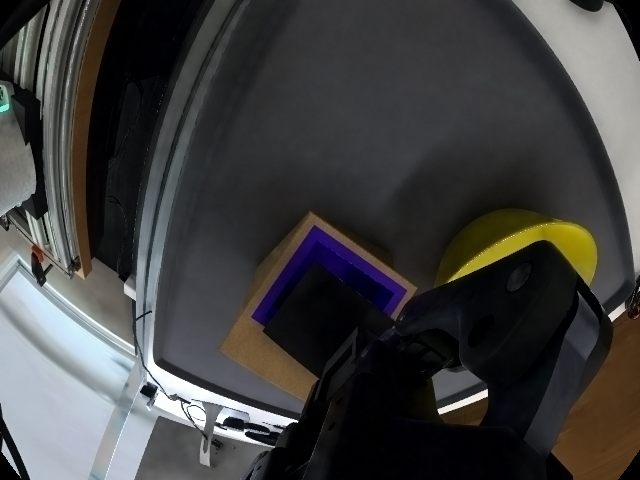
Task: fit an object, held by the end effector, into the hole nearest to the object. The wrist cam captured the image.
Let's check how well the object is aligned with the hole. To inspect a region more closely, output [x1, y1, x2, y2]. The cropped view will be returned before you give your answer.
[200, 200, 440, 440]
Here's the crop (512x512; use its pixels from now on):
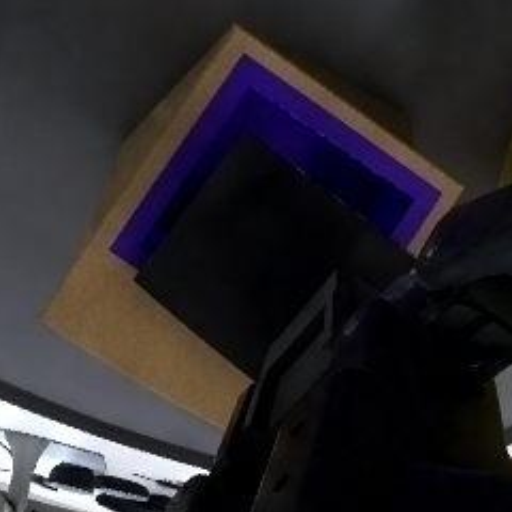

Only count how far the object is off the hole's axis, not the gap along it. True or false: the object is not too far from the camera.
False

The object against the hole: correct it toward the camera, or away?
toward the camera

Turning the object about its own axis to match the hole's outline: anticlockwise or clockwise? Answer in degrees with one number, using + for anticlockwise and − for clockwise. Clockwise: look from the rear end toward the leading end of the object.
2

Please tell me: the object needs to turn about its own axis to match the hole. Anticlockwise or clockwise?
anticlockwise

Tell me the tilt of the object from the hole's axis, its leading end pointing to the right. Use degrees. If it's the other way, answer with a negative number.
10

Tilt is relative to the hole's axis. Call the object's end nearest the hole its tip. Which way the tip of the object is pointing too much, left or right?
It points too much to the right.

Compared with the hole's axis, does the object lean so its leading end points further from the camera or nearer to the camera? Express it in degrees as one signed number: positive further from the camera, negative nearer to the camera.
8

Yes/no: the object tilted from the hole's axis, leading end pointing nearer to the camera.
no
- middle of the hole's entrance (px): (279, 225)
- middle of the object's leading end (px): (270, 270)
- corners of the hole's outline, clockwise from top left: (250, 84), (416, 199), (305, 348), (138, 246)
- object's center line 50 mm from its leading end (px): (240, 333)
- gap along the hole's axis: 10.8 mm
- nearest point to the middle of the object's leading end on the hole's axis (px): (283, 235)
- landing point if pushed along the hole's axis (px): (267, 259)
